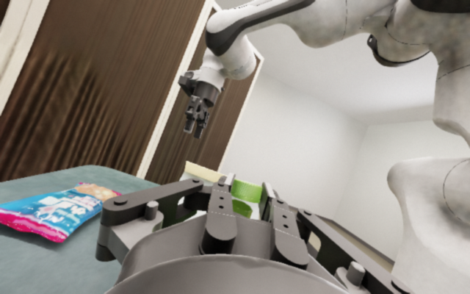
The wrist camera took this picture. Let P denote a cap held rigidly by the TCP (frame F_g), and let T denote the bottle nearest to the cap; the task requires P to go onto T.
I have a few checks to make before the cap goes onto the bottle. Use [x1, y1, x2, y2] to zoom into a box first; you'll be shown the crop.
[190, 140, 290, 240]
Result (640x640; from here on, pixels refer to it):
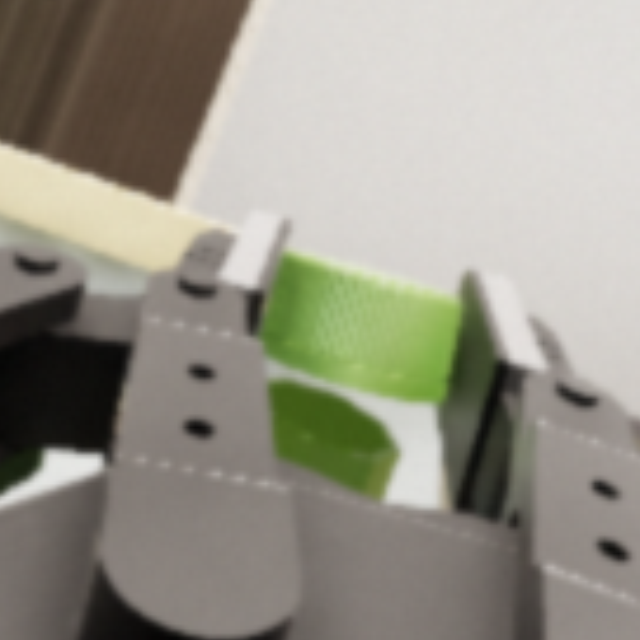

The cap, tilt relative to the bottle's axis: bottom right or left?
Right

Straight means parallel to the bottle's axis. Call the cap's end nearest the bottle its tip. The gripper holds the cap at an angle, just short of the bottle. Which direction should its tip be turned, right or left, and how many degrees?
Left, 7.8 degrees

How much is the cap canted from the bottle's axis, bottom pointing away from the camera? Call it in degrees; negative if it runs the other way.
-8.2

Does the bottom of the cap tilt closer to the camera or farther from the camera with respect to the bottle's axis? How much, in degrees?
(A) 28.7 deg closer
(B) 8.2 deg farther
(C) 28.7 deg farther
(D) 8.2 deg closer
D

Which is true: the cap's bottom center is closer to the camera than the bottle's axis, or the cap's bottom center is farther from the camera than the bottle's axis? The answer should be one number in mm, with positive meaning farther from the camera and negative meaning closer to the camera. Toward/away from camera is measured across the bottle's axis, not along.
1.7
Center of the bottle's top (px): x=326, y=416
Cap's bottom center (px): x=348, y=372
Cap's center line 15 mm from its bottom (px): x=371, y=277
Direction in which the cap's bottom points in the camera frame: [-0.26, 0.95, -0.17]
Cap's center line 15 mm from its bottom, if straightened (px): x=383, y=283
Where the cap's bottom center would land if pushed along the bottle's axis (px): x=332, y=414
